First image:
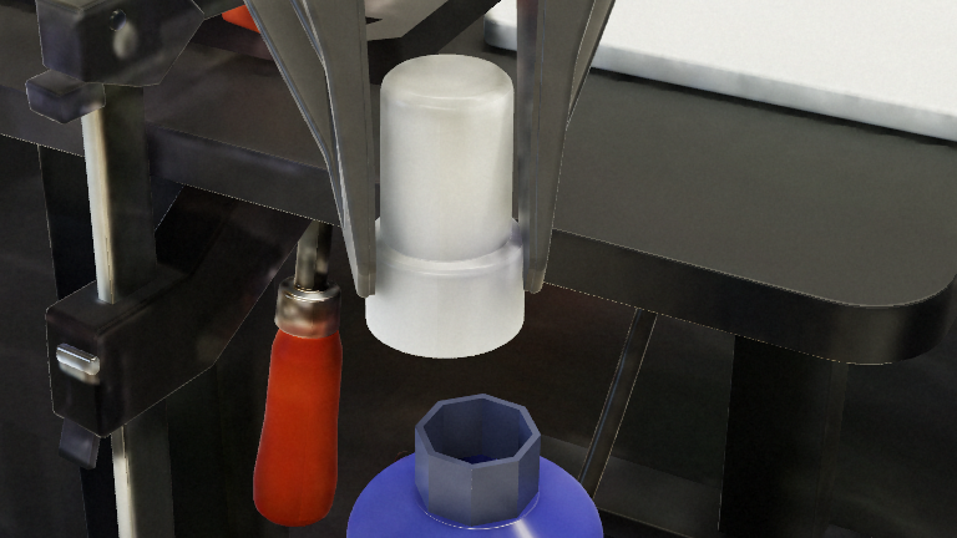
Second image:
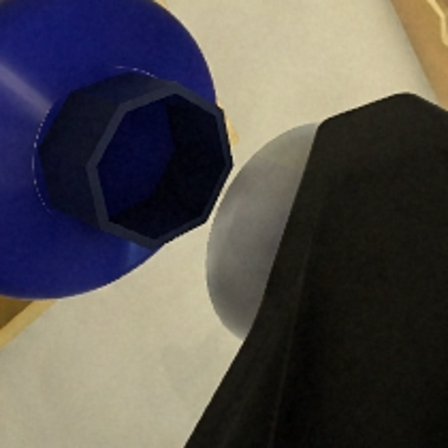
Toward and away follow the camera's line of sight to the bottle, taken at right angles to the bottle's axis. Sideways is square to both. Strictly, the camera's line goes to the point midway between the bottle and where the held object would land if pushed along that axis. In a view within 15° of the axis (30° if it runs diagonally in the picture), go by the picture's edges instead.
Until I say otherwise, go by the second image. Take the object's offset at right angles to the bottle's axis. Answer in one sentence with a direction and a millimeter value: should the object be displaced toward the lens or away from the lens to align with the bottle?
It should be displaced 5.8 mm toward the lens.
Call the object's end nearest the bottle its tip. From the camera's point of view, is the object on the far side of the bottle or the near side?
The far side
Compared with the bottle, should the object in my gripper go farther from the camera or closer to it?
It should go closer to the camera.
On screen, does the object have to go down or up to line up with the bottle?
Up
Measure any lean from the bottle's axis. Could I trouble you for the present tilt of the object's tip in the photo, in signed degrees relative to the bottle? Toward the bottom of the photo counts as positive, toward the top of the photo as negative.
-4°
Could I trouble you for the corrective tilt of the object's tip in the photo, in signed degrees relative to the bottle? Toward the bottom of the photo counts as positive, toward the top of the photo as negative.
+4°
